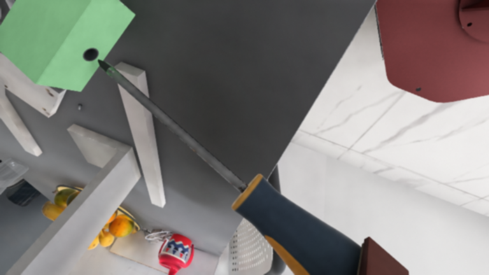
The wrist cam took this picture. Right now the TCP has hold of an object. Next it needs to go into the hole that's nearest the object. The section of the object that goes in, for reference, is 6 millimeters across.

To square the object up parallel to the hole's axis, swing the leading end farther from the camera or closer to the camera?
Closer
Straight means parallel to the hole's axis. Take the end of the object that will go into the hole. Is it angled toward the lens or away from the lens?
Away from the lens
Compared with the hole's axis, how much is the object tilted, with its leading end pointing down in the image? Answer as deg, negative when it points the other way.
0
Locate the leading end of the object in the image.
x=98, y=60
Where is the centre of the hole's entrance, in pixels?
x=91, y=54
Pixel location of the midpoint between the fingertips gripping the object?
x=353, y=269
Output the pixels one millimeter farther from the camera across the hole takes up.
1.2
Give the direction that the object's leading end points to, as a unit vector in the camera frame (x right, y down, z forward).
[-0.76, -0.64, 0.11]
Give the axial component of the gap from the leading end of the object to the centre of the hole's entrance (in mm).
6.3
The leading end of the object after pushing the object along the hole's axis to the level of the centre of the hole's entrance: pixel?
x=92, y=54
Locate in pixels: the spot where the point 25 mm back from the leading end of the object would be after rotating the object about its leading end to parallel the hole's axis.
x=125, y=84
